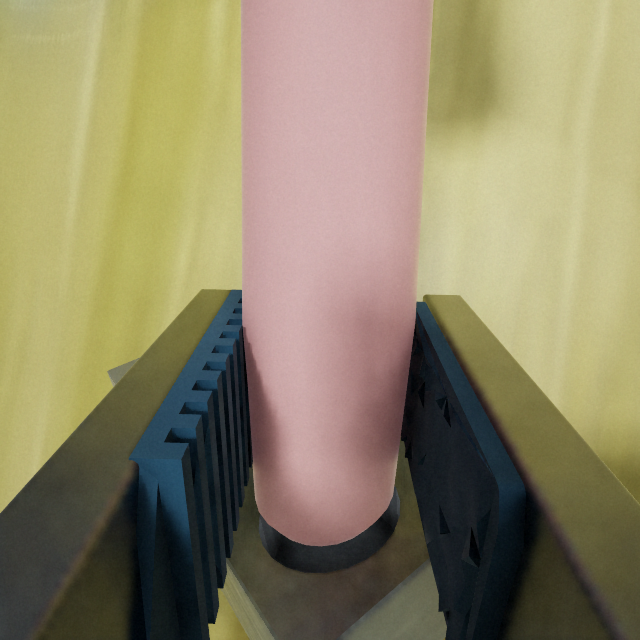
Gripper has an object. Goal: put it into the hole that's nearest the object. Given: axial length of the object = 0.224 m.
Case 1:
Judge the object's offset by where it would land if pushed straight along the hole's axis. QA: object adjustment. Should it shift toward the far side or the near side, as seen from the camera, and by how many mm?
Far side, 2 mm
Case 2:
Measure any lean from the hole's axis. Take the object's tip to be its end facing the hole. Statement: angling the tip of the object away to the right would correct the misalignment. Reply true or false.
true
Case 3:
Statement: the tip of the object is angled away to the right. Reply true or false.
false
